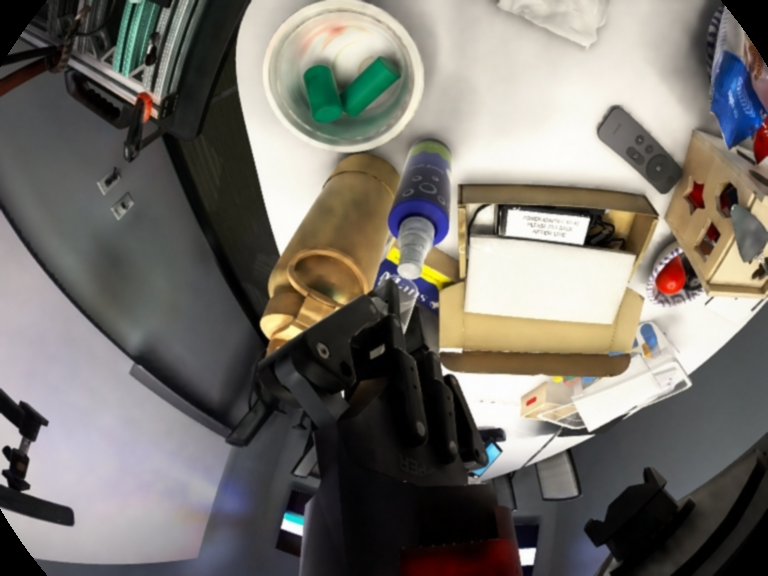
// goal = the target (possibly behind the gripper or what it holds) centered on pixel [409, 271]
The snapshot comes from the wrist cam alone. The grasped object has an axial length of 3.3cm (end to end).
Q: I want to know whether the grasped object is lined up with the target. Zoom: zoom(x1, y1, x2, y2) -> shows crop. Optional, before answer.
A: zoom(350, 220, 450, 320)
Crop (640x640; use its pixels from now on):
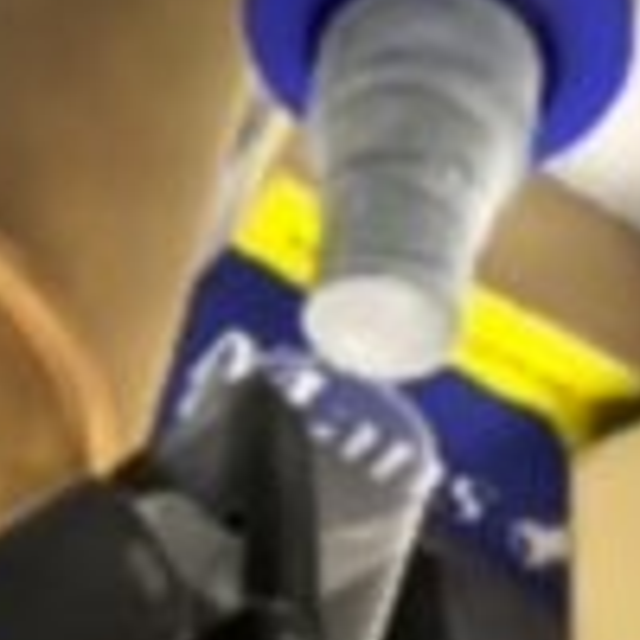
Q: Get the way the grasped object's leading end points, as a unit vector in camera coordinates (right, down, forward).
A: [0.21, -0.70, 0.68]
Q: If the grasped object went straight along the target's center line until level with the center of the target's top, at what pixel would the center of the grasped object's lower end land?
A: [332, 328]
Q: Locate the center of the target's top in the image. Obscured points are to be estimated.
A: [380, 329]
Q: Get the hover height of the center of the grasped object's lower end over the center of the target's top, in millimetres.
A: 17 mm
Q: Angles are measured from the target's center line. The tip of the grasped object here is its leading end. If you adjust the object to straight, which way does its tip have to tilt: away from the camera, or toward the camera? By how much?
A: Toward the camera, 4 degrees
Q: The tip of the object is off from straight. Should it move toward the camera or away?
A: toward
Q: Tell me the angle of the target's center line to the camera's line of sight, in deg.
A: 47 deg
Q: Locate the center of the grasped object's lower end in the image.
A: [306, 446]
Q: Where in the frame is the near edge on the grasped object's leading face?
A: [325, 353]
